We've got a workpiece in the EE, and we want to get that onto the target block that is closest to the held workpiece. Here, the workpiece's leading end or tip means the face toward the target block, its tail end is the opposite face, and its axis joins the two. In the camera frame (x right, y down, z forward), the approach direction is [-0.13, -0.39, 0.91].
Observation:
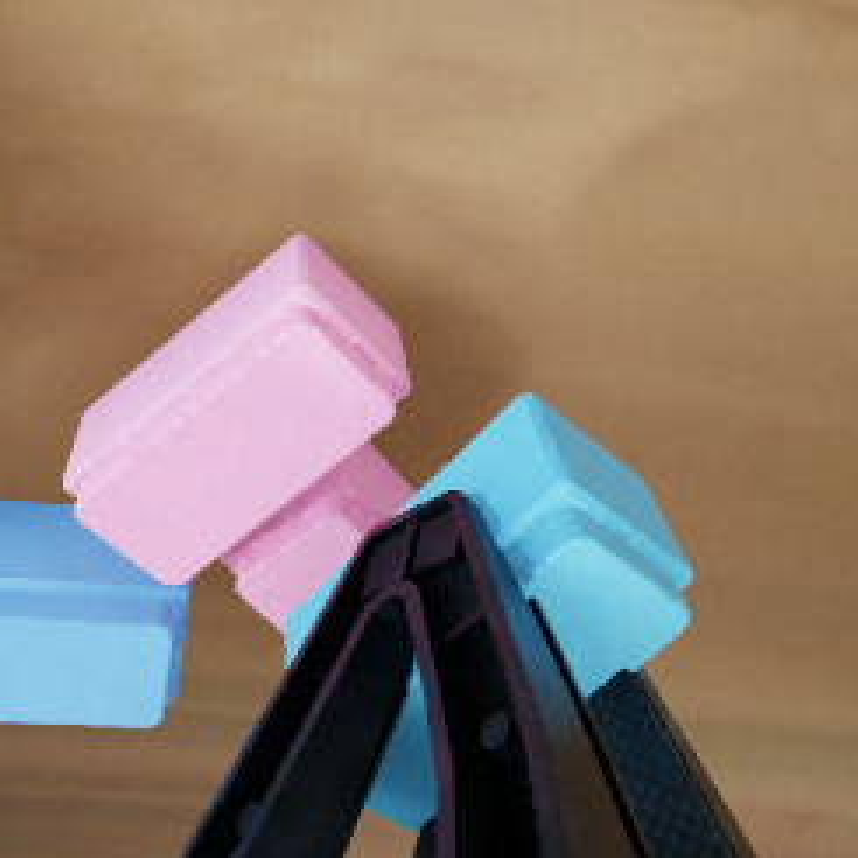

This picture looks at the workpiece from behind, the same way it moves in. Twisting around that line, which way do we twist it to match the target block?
Clockwise.

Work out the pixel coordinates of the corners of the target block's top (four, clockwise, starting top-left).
(63, 512), (303, 315), (406, 413), (173, 595)

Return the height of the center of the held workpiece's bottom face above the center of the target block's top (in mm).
9.5 mm

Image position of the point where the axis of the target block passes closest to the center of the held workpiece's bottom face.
(231, 515)

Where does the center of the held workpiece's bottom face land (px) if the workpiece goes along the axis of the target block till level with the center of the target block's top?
(449, 498)

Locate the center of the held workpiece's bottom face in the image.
(462, 551)

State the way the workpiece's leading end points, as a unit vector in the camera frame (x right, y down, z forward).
[-0.14, -0.41, 0.90]

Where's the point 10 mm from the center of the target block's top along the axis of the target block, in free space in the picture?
(231, 518)

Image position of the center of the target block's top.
(235, 463)

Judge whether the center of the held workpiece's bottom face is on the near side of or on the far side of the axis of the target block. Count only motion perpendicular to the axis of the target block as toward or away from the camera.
far side

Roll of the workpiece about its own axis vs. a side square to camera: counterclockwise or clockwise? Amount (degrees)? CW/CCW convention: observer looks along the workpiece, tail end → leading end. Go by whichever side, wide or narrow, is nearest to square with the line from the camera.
counterclockwise, 34.0 deg
